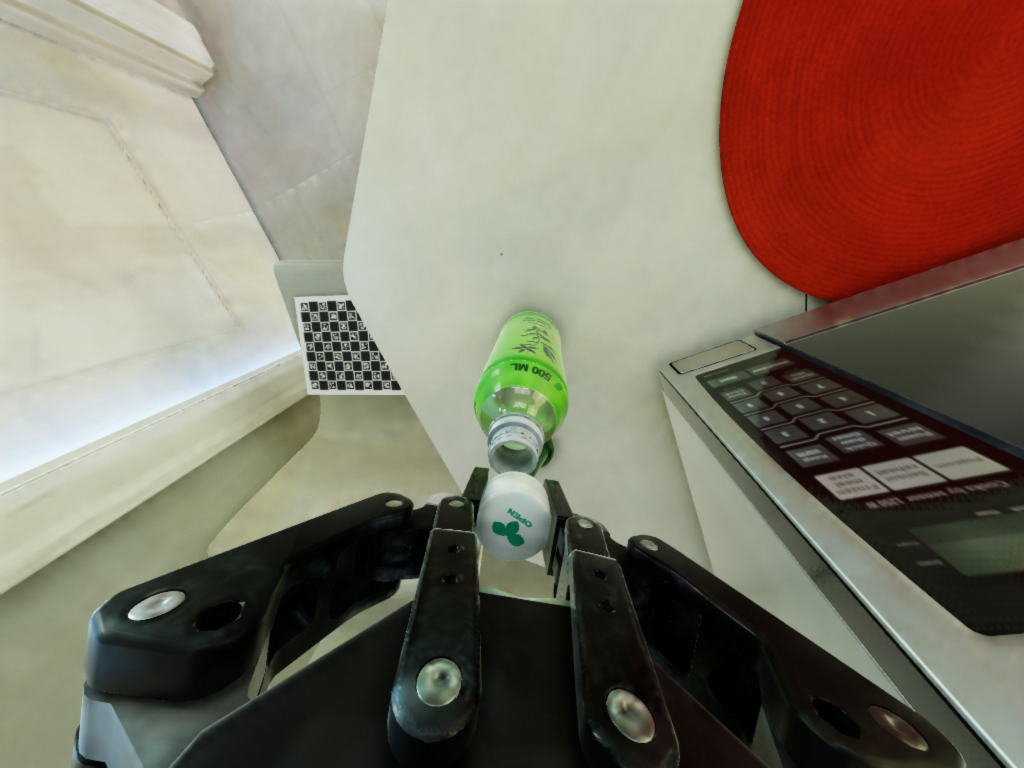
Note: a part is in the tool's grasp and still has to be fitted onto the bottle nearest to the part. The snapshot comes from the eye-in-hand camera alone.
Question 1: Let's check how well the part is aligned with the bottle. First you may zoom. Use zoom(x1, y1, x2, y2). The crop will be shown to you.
zoom(440, 430, 610, 600)
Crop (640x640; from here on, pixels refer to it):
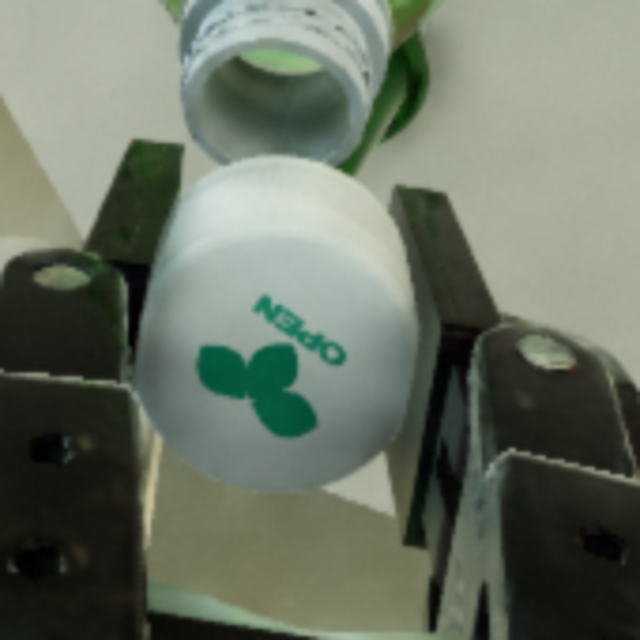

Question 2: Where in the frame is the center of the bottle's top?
(273, 113)

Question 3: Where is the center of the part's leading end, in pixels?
(278, 275)

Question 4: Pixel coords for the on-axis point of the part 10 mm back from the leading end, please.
(277, 324)

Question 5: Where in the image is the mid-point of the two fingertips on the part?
(276, 242)

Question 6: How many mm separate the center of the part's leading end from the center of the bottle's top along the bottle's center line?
27 mm

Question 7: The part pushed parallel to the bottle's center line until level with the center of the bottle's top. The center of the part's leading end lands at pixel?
(296, 119)

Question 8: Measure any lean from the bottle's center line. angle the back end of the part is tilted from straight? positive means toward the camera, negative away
+20°

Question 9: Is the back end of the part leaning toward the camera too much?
Yes

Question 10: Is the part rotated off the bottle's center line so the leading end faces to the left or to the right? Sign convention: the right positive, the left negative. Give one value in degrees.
-2
